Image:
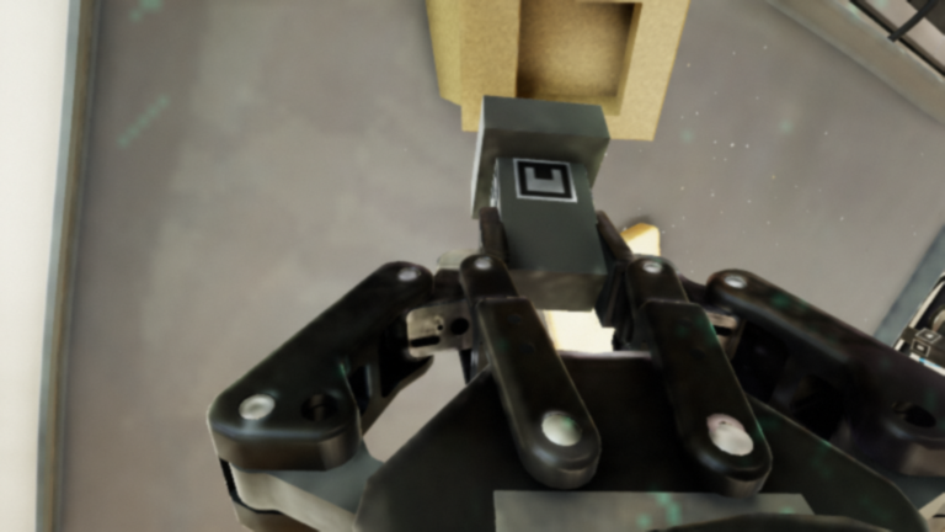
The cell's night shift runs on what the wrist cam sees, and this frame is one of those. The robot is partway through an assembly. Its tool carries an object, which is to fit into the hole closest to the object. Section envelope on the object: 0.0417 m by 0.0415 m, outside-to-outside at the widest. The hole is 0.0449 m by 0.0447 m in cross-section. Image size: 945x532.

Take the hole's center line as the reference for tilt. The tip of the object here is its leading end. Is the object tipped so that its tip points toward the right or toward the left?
Its tip points toward the left.
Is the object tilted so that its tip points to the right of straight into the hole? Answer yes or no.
no
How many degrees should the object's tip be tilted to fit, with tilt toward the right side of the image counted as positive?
7°
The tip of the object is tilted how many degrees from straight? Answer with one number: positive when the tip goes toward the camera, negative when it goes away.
+6°
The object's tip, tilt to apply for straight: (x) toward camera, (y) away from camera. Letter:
y
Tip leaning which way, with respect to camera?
Toward the camera.
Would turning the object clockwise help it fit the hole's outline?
No.
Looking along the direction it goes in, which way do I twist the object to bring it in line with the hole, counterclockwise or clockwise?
Twist it 7° counterclockwise.
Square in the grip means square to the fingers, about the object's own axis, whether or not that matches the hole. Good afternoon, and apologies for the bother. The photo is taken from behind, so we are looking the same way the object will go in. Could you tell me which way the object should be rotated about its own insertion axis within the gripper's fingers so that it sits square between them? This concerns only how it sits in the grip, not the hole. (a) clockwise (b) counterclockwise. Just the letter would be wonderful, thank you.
b
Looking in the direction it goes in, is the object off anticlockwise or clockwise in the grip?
clockwise
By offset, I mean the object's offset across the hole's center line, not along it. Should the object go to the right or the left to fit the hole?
It should go to the right.
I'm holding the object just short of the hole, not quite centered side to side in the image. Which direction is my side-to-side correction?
Rightward.
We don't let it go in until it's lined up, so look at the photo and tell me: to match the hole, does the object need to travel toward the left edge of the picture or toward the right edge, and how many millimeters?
Toward the right edge, 14.9 mm
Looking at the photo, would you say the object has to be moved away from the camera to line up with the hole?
No
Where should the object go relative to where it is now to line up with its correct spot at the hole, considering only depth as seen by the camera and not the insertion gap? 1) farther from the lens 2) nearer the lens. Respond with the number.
2
